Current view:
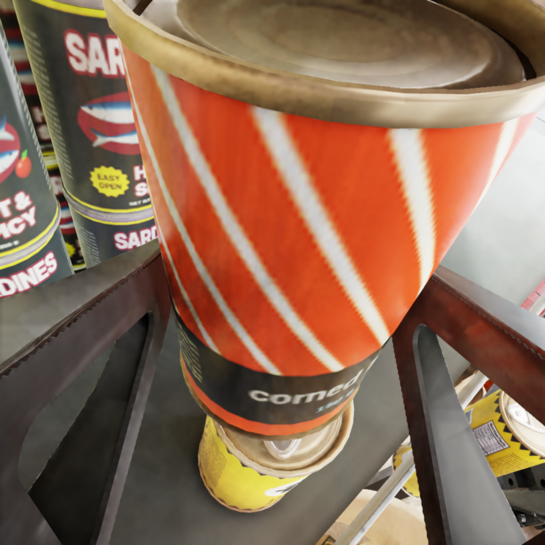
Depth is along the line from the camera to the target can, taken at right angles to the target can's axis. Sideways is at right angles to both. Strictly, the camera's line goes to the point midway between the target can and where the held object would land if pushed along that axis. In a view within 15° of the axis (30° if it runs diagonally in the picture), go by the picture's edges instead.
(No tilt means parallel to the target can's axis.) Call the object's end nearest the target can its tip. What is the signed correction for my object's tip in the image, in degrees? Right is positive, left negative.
-6°

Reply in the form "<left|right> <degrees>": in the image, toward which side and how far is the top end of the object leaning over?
left 6

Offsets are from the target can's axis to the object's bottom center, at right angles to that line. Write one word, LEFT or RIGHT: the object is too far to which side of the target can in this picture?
LEFT

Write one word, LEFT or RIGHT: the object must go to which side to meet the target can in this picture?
RIGHT

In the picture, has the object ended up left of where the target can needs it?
Yes
